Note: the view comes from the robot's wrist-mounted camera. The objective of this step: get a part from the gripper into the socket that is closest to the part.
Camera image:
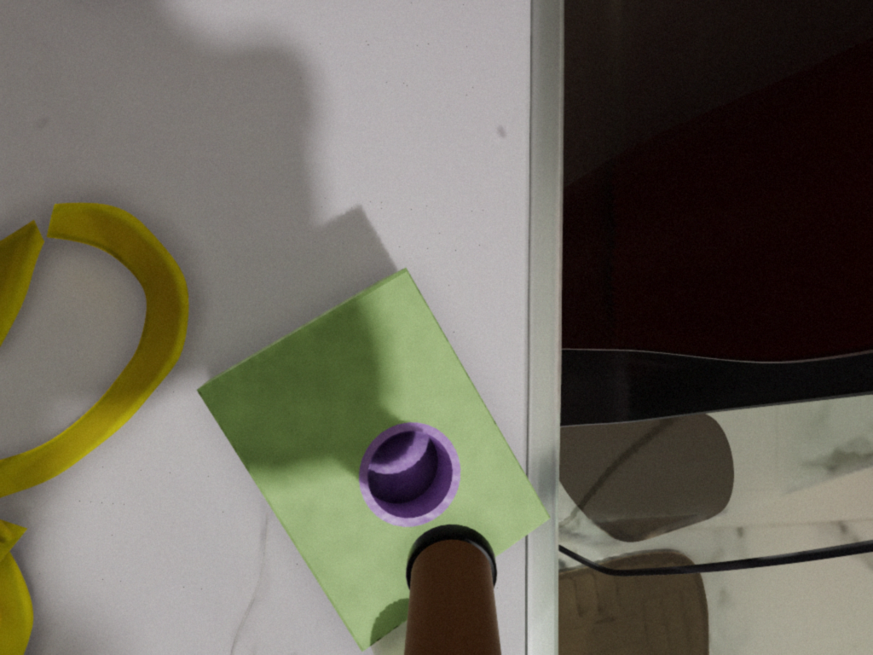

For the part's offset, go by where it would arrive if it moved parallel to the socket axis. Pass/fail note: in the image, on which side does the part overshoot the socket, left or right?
Right
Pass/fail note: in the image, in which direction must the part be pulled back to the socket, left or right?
Left
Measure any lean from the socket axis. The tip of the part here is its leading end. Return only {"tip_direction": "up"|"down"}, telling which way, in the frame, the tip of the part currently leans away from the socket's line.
{"tip_direction": "up"}
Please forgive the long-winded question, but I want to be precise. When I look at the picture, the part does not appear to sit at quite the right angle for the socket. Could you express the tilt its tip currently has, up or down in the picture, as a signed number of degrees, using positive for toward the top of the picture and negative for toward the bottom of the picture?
+14°
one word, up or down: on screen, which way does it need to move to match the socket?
up
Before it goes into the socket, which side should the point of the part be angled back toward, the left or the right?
It should be angled back toward the left.
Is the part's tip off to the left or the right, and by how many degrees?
The right, 13°
